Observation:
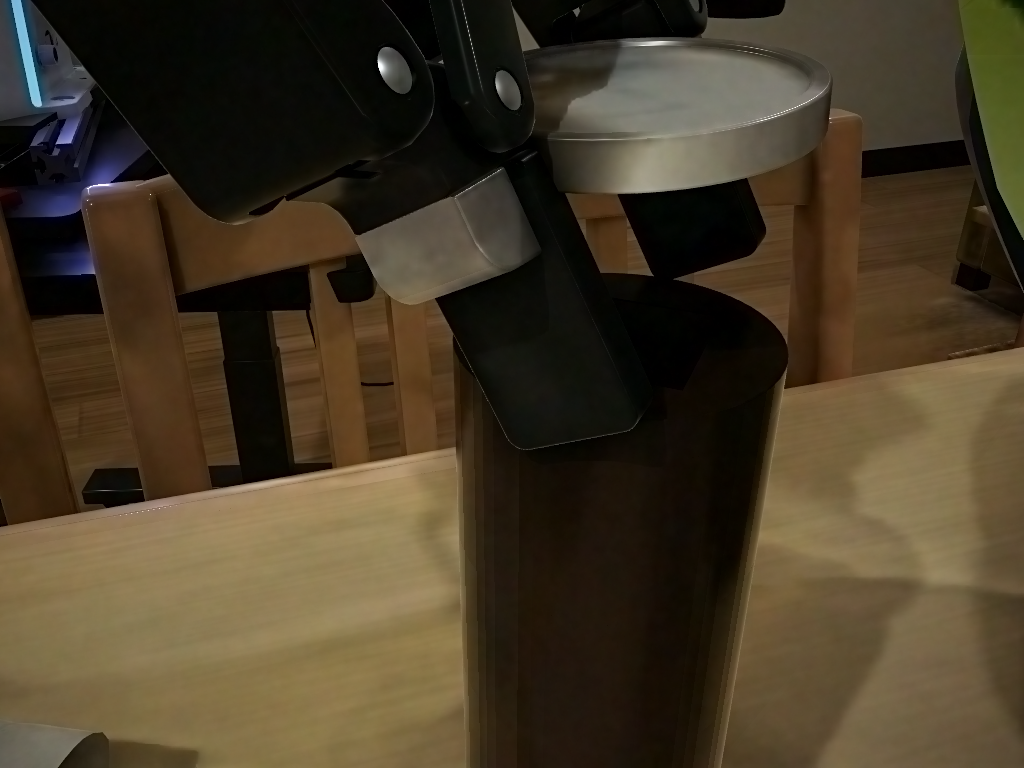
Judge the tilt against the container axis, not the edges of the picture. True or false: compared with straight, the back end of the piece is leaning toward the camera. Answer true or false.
true
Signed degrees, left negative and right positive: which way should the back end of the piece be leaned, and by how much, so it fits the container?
+4°
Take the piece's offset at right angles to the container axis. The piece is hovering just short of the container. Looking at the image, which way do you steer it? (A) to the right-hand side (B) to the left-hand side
A
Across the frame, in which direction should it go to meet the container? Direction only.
right
